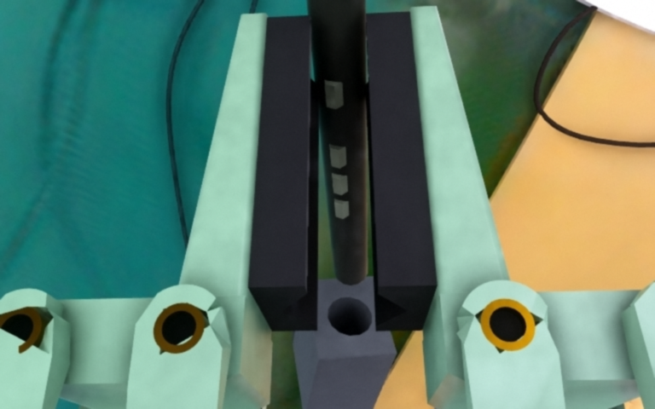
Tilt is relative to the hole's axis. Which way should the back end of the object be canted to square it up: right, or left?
It should be canted right.
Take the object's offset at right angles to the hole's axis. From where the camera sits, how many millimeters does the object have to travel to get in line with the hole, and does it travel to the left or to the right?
3 mm, to the right
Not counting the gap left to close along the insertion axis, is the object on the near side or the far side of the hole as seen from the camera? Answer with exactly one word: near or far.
near
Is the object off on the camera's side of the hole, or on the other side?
the camera's side
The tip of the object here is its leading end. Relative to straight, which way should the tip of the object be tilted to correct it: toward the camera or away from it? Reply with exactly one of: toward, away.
toward
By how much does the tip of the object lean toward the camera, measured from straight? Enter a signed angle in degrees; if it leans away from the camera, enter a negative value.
-10°
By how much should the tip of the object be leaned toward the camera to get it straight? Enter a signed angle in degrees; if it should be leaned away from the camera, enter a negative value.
10°
